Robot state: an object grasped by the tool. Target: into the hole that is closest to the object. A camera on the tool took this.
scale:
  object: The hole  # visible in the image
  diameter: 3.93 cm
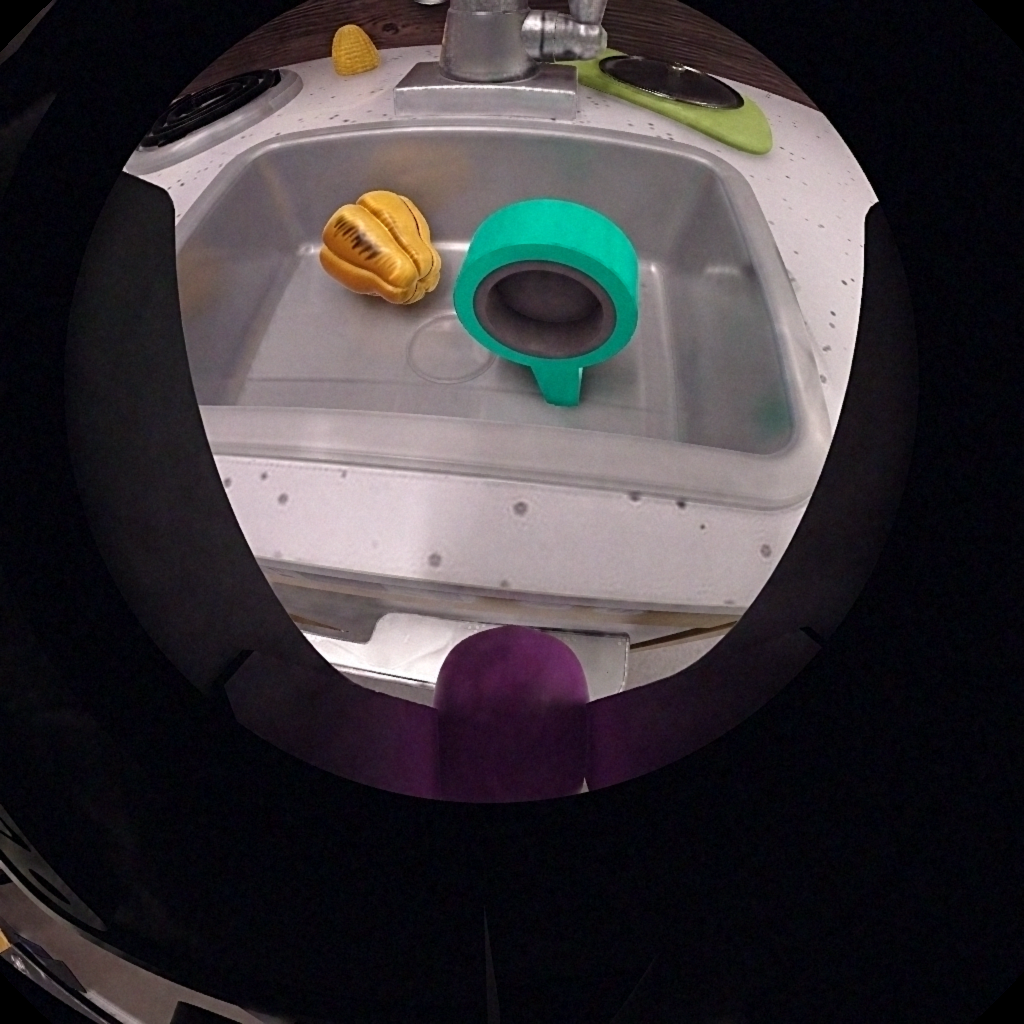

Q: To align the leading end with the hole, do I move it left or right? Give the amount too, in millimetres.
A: left, 6.6 mm
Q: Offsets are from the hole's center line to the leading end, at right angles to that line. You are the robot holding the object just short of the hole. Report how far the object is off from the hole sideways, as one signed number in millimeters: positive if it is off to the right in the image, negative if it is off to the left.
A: +6.6 mm
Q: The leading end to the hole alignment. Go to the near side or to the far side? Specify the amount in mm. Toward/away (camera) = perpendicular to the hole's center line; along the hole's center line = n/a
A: near side, 1.7 mm
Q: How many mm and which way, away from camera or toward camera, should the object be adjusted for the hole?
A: 1.7 mm toward the camera.
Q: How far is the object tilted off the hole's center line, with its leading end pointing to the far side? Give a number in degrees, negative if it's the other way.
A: +3
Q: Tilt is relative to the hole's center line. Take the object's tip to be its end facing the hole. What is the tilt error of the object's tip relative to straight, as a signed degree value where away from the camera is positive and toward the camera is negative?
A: +3°
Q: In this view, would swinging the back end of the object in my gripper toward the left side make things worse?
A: No
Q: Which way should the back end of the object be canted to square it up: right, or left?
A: It should be canted left.
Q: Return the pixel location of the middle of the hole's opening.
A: (543, 314)
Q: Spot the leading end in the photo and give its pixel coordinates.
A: (512, 624)
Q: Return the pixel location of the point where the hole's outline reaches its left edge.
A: (484, 305)
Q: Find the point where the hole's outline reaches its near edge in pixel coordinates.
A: (550, 271)
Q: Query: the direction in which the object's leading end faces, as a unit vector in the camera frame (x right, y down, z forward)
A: [0.01, -0.93, 0.37]
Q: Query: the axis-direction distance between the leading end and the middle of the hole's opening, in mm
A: 97.4 mm
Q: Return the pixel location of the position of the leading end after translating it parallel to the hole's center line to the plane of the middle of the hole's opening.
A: (563, 321)
